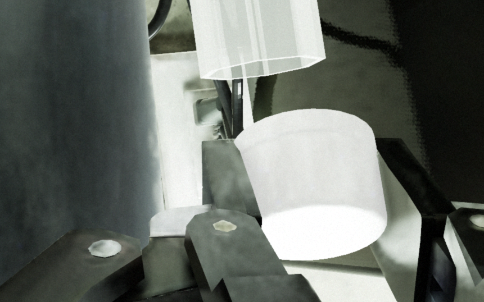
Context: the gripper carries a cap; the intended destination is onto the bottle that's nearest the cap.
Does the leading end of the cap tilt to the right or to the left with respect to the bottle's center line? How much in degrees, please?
Right, 1 degree
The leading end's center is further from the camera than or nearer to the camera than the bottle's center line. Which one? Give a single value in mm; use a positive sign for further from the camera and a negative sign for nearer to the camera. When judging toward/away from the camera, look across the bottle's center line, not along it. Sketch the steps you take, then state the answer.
Leading end at (301, 146), bottle at (262, 68)
Gap along the axis ≈ 15.2 mm
Pushed straight on, it lands at (290, 74)
Its miss has a component of 9.6 px further from the camera
Scale that way ≈ 0.63 px/mm
Offset = 9.6 / 0.63 = 15.2 mm
So: 15.2
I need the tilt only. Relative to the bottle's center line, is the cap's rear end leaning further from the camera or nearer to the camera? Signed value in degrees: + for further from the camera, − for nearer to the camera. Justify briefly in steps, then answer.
If it were straight, the cap would be seen about 88° from end-on
It's seen about 61° from end-on
Its rear end leans 88 - 61 = 27° nearer to the camera, so its leading end points further from the camera
So: -27
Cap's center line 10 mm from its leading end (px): (307, 189)
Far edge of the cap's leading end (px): (305, 178)
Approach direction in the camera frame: [-0.13, -0.99, 0.10]
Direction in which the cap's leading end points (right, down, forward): [-0.02, -0.84, 0.54]
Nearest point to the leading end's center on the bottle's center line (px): (273, 147)
